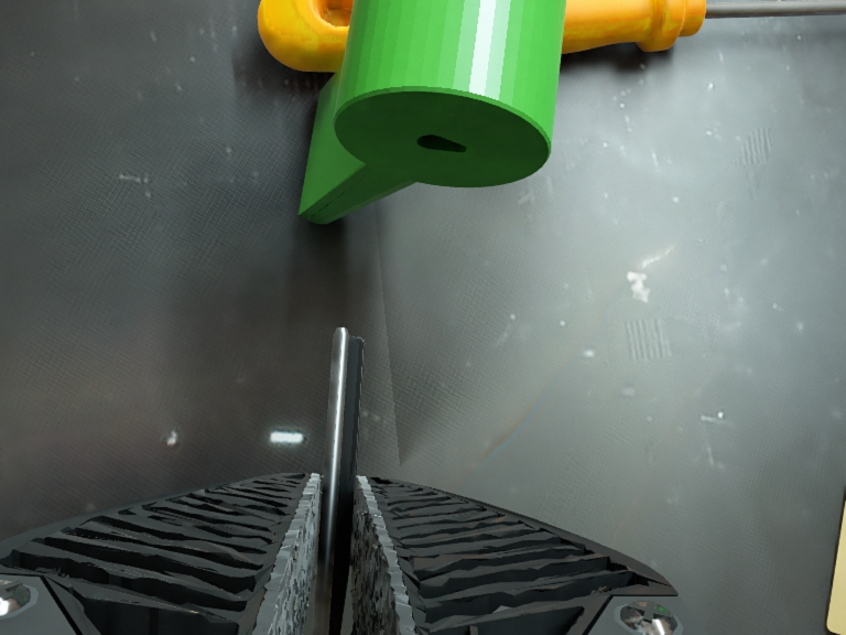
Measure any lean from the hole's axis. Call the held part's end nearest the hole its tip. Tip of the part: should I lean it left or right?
Right.
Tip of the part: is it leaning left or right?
Left.
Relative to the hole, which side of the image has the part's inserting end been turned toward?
Left
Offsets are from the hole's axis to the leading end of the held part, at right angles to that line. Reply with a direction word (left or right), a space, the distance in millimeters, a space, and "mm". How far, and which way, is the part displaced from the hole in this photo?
left 10.2 mm
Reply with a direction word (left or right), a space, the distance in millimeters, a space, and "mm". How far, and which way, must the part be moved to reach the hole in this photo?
right 10.2 mm
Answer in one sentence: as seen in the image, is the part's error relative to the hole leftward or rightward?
Its error is leftward.
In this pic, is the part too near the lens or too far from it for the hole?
Too far
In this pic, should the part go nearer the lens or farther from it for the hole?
Nearer
